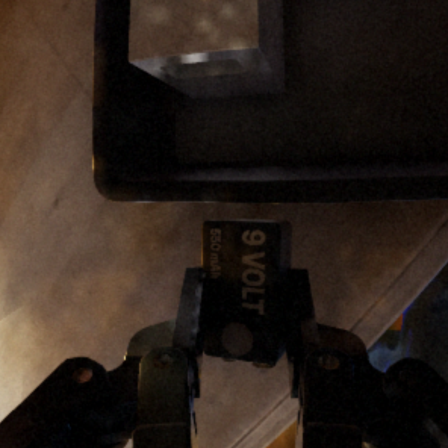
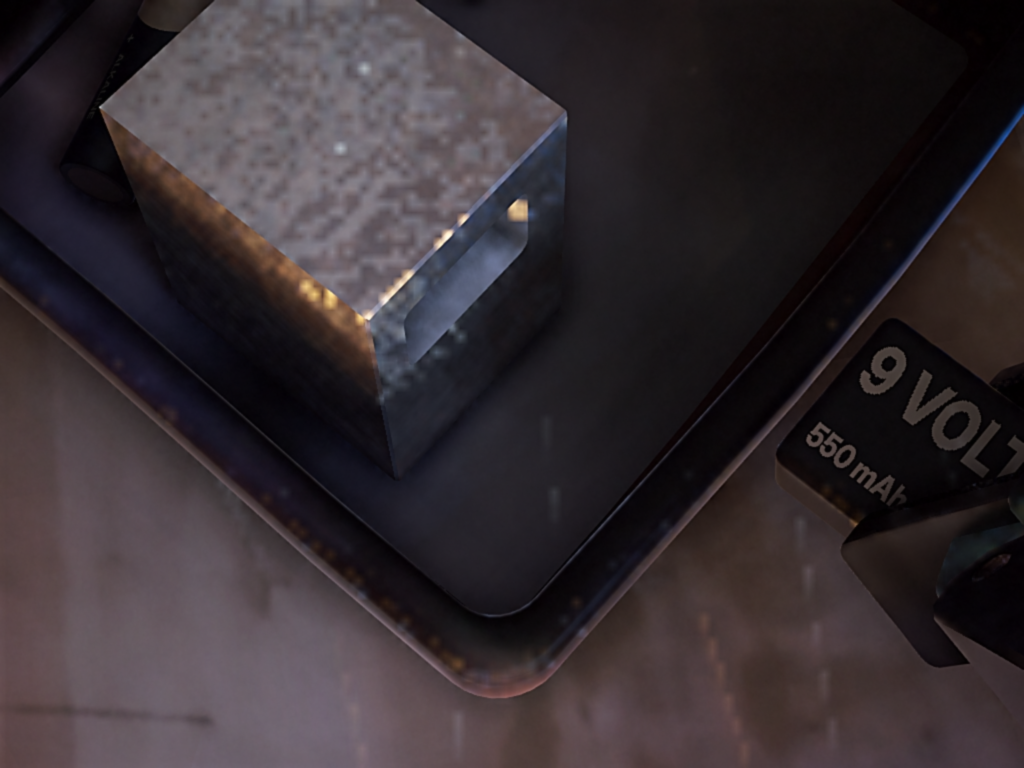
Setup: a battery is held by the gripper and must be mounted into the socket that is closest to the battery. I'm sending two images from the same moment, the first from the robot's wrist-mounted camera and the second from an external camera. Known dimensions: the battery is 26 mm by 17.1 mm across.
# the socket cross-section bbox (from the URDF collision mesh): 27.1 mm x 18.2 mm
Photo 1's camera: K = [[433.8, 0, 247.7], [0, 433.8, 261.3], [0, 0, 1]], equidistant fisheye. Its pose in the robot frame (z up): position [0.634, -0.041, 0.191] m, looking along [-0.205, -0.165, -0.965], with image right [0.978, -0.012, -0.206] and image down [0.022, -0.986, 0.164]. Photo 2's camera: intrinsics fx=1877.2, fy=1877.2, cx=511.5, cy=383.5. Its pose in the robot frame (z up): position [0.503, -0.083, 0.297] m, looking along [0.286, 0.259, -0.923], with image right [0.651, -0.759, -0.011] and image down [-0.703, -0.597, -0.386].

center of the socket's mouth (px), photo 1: (203, 69)
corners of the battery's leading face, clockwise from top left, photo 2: (890, 308), (883, 346), (769, 481), (769, 451)
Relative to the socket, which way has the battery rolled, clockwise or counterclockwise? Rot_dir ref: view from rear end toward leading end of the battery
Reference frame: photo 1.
counterclockwise
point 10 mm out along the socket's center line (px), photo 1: (203, 96)
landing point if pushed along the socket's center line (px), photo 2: (540, 181)
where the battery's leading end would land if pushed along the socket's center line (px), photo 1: (245, 59)
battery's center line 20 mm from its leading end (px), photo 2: (945, 485)
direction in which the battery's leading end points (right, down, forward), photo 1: [0.01, -0.99, -0.15]
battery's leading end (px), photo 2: (828, 397)
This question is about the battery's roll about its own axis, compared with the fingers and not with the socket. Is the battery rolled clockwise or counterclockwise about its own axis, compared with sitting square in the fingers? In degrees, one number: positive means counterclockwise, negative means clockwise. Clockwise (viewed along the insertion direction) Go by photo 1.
21
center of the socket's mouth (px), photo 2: (467, 280)
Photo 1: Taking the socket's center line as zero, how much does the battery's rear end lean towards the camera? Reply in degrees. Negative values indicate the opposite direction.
1
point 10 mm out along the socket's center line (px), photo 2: (519, 320)
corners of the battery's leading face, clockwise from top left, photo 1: (199, 220), (221, 217), (293, 220), (278, 222)
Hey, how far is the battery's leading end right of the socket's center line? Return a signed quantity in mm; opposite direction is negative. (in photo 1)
14
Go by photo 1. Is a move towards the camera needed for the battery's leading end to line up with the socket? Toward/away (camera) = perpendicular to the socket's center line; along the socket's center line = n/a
no
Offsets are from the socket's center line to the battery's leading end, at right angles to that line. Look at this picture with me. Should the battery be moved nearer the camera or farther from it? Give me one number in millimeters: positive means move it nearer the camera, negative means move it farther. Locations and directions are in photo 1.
-11 mm
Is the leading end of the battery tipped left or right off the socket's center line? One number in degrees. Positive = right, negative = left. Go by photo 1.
1
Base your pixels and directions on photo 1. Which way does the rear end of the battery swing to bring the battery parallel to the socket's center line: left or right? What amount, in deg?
right, 1 deg
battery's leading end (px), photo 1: (247, 220)
